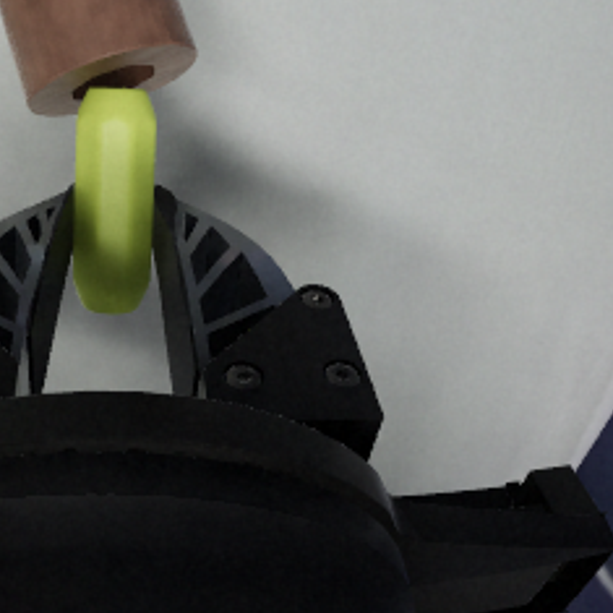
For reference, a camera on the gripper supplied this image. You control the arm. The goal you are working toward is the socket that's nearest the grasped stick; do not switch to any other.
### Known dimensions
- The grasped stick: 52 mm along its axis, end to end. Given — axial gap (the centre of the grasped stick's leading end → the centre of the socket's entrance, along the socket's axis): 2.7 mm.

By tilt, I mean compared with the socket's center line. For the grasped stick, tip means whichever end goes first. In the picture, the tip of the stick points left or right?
right

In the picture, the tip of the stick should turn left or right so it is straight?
left
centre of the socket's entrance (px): (113, 83)

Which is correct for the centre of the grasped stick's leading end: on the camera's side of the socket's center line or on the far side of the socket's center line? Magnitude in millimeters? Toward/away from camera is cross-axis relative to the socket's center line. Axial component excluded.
Hard to tell from this view: somewhere between 9 mm to the camera's side and 1 mm to the far side. A closer look or another angle would help.
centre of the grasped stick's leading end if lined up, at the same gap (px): (117, 93)
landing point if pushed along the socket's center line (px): (113, 77)
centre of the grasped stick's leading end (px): (117, 88)

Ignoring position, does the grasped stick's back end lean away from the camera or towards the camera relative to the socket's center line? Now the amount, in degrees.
away, 15.8 degrees
